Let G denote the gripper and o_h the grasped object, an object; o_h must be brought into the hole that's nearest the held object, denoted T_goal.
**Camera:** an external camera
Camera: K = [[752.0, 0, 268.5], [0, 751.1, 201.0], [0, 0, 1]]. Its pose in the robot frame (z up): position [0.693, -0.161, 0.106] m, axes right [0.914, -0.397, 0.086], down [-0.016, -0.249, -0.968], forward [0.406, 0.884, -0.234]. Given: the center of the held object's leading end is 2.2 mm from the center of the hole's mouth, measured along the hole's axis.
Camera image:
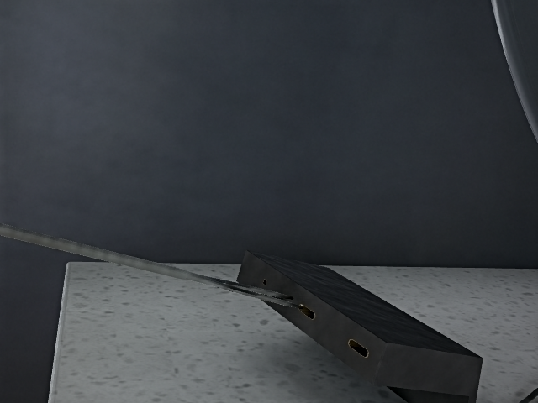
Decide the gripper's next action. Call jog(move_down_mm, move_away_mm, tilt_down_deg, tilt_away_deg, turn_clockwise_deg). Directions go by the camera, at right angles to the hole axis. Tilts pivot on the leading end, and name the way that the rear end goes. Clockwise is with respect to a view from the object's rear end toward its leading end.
jog(1.9, -2.0, 3, 2, -6)
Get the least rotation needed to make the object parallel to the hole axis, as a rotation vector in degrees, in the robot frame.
[0, -3, -1]
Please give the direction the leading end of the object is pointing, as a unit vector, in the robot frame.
[0.94, 0.09, -0.32]
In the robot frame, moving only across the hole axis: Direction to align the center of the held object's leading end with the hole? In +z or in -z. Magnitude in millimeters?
1.3 mm -z
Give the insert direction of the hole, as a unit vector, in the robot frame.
[0.96, 0.08, -0.26]
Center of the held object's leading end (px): [297, 302]
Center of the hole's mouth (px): [306, 311]
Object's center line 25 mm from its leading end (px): [223, 284]
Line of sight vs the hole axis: 54°
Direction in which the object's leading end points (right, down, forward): [0.80, 0.27, 0.54]
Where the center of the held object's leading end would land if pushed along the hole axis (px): [303, 304]
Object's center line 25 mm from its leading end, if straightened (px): [221, 288]
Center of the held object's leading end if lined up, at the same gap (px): [300, 310]
